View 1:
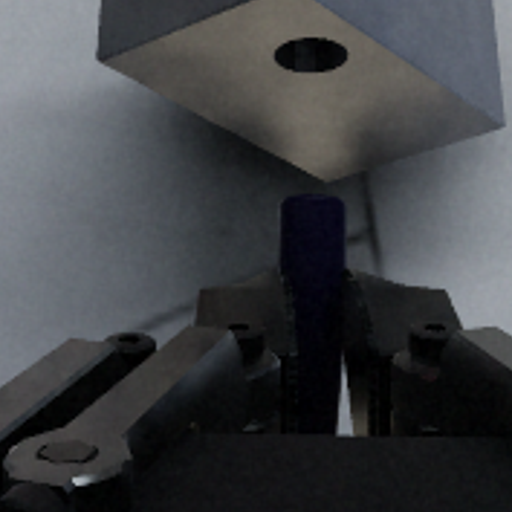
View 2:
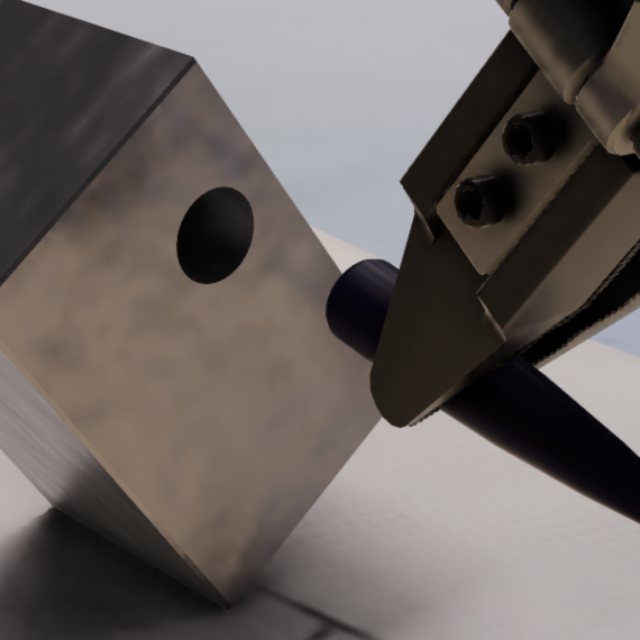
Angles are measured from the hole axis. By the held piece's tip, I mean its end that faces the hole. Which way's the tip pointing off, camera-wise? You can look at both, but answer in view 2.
Toward the camera.
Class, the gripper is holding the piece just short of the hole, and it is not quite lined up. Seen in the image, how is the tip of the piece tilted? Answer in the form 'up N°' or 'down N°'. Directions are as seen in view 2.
up 9.9°
